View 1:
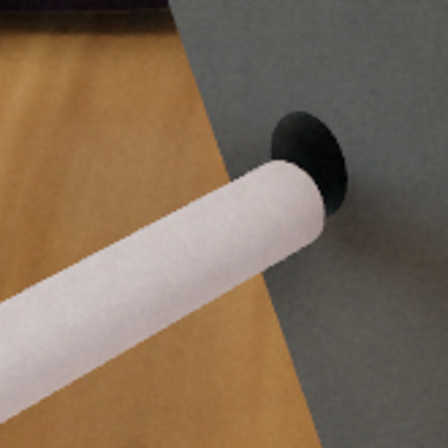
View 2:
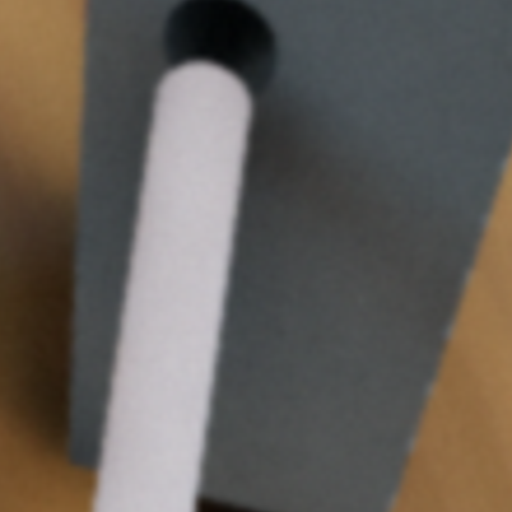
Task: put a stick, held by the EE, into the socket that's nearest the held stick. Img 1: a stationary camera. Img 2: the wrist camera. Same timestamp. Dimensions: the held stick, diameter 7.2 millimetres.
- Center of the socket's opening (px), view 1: [308, 165]
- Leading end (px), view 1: [292, 201]
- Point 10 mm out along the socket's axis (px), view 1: [213, 199]
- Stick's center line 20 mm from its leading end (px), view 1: [118, 297]
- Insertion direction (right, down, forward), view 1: [0.77, -0.29, 0.58]
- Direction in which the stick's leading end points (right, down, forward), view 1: [0.67, -0.36, 0.65]
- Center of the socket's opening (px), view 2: [220, 48]
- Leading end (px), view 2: [204, 96]
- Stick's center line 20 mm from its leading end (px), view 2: [170, 329]
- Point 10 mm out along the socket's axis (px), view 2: [191, 150]
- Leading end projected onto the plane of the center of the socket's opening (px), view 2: [211, 73]
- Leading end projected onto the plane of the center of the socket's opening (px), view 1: [313, 193]
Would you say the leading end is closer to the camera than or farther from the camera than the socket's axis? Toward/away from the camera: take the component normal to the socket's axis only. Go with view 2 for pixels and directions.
Farther
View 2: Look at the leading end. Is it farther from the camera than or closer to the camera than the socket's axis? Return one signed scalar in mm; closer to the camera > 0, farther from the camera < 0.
-2.3
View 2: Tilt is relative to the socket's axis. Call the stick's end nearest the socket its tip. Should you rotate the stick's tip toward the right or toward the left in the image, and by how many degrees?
Toward the right, 6.4°
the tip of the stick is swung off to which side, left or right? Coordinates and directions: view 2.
left
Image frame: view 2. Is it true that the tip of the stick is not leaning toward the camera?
No
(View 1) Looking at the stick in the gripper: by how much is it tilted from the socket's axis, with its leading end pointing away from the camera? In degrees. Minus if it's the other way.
5.5
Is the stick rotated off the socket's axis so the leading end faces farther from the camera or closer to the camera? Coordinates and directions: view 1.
Farther
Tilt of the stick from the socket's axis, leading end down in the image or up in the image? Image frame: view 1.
Up
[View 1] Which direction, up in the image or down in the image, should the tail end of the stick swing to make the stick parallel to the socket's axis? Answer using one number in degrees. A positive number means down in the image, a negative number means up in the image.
-5.9
